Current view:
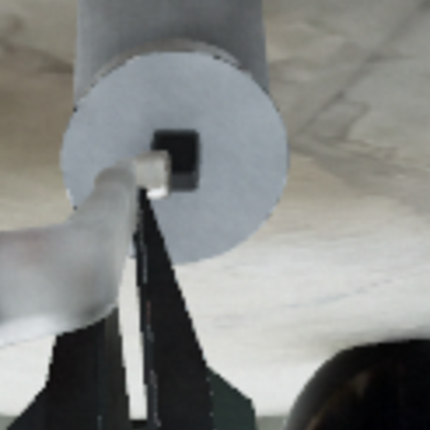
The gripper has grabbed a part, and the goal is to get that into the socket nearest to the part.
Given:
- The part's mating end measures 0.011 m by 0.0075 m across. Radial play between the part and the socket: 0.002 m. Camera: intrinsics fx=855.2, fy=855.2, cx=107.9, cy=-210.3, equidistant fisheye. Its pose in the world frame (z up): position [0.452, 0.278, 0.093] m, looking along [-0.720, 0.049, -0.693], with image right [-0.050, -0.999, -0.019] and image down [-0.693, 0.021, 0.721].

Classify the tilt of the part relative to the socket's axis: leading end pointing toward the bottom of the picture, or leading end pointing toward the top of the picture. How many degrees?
down, 10.8°

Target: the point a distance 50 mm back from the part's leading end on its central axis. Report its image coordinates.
[153, 190]

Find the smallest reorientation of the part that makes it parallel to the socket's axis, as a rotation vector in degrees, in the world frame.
[0, -11, 0]

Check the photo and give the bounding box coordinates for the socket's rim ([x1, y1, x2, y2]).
[150, 129, 201, 191]

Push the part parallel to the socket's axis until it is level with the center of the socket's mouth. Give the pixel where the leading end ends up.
[155, 171]

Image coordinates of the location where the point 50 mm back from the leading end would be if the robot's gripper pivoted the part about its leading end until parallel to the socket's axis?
[155, 242]

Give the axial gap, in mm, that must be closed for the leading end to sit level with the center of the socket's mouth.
Can't tell exactly when looking along the axis: about 0 to 17 mm. A side view would settle it.

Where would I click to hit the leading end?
[155, 173]

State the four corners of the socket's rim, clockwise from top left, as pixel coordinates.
[151, 129], [201, 130], [199, 191], [150, 191]

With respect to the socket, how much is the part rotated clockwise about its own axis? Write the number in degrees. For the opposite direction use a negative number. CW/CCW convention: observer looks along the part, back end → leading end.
-3.9

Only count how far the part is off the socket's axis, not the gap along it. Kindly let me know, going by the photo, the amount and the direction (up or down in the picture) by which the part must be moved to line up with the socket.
Up, 2.5 mm

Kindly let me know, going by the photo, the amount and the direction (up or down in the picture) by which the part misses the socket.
Down, 2.5 mm

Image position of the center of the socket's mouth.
[175, 161]

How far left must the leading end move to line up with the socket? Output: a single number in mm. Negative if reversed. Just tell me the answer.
-4.7

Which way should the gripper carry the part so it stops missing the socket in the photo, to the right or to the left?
It should carry it to the right.

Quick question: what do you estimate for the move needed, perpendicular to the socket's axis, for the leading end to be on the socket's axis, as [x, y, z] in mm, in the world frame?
[1.3, -4.7, -2.1]

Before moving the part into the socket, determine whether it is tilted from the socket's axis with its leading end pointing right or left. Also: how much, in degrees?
right, 0.5°
